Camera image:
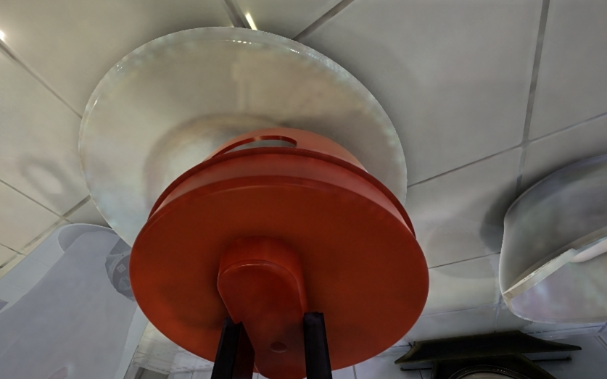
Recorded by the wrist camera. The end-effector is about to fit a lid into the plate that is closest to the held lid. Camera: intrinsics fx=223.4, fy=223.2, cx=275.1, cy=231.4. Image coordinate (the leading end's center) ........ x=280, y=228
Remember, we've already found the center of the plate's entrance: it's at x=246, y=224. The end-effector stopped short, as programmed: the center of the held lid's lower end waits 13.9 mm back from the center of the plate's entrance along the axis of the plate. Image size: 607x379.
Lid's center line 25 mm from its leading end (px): x=278, y=254
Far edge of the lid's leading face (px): x=266, y=289
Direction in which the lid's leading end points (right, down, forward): [0.05, -0.58, 0.81]
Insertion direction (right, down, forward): [0.07, -0.72, 0.69]
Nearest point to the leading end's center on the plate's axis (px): x=242, y=238
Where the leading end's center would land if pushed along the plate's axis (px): x=281, y=214
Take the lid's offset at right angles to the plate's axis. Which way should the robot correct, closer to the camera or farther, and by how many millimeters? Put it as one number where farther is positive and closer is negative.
+15.0 mm
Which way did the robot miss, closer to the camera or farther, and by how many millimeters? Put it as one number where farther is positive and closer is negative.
-15.0 mm
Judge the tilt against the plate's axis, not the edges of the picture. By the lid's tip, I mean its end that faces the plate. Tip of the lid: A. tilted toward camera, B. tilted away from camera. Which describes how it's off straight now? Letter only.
B
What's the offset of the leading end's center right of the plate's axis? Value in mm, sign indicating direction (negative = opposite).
23.1
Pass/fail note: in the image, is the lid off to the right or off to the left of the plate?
Off to the right
